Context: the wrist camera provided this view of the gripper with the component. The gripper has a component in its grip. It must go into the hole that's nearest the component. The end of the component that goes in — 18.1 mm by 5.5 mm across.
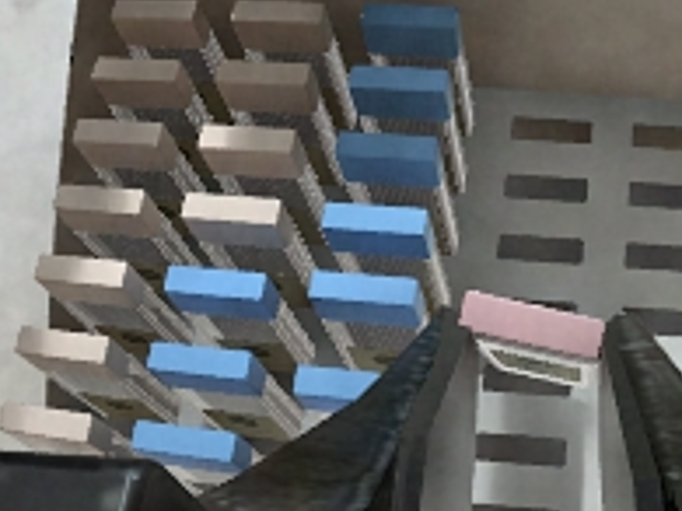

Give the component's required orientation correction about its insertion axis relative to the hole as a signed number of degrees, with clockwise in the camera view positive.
-8°
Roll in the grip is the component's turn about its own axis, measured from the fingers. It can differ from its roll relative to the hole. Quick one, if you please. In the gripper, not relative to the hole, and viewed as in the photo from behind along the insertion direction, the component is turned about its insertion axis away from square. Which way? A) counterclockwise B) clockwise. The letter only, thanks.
B
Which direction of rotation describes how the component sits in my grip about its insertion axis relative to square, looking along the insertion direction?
Clockwise
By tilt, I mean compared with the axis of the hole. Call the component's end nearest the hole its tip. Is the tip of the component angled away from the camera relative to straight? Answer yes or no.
yes
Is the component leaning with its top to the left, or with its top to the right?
Top to the left
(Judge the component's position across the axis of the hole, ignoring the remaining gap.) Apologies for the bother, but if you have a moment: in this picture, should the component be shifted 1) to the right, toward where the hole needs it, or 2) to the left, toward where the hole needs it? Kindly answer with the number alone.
2
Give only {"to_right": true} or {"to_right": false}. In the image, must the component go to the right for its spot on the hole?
{"to_right": false}
